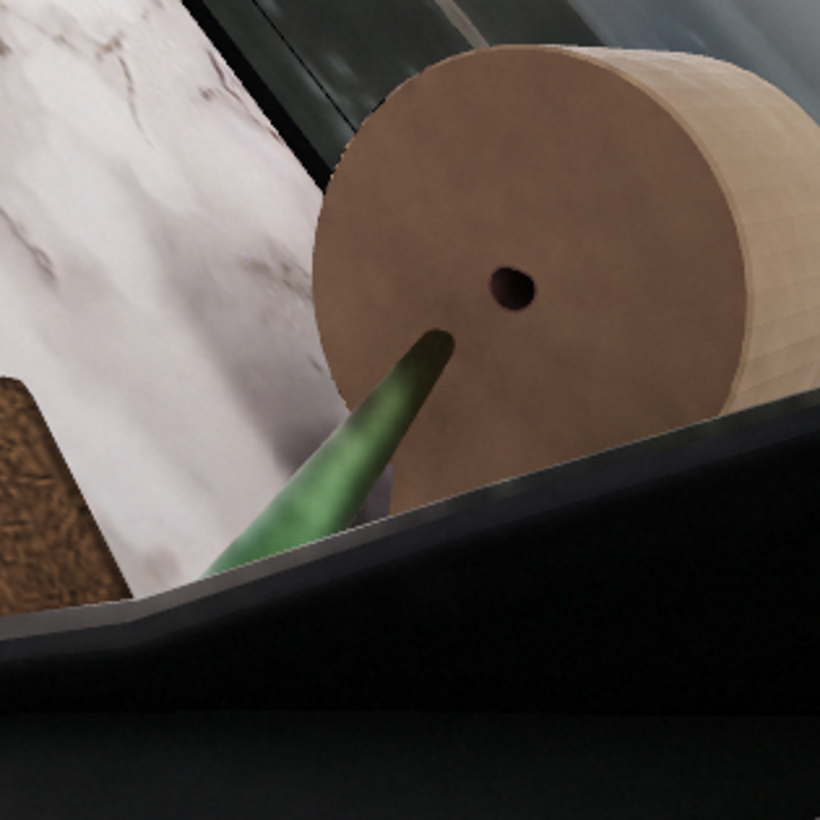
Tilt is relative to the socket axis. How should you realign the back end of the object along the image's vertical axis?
Tilt it up
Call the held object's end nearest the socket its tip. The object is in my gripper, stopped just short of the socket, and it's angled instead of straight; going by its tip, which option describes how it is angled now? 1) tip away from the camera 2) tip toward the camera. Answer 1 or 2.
1
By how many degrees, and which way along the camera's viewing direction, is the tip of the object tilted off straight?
12.6° away from the camera
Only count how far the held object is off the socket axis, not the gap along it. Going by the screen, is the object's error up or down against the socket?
The error is down on the screen.
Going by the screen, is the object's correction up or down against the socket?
The correction is up on the screen.
